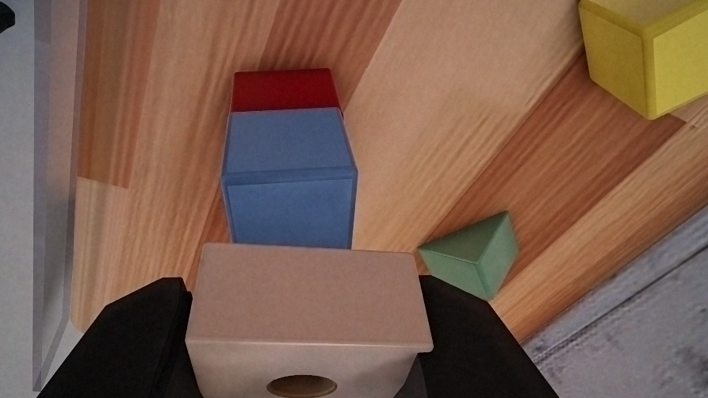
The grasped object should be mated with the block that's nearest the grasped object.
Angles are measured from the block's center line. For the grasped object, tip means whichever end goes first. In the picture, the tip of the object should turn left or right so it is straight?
left
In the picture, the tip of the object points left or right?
right
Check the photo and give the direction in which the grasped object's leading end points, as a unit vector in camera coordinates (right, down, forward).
[-0.02, -0.77, 0.63]
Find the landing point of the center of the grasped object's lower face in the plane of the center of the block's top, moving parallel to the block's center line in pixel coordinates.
(292, 204)
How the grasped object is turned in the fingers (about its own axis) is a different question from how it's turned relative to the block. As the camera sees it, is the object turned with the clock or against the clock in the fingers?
with
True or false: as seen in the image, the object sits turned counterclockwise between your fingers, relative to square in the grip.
False
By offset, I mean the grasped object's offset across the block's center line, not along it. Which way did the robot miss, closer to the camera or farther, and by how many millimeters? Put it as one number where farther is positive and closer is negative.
-22.2 mm
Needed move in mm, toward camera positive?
-22.2 mm
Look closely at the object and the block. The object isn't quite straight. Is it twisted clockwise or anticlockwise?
clockwise
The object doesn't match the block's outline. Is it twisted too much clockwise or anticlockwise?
clockwise
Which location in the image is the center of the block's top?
(294, 275)
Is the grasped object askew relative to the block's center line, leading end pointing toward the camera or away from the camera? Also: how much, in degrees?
7.6° toward
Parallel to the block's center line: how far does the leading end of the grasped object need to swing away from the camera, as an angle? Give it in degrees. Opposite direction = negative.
7.6
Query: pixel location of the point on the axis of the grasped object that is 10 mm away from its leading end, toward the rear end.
(301, 358)
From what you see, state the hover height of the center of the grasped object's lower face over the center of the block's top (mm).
24.1
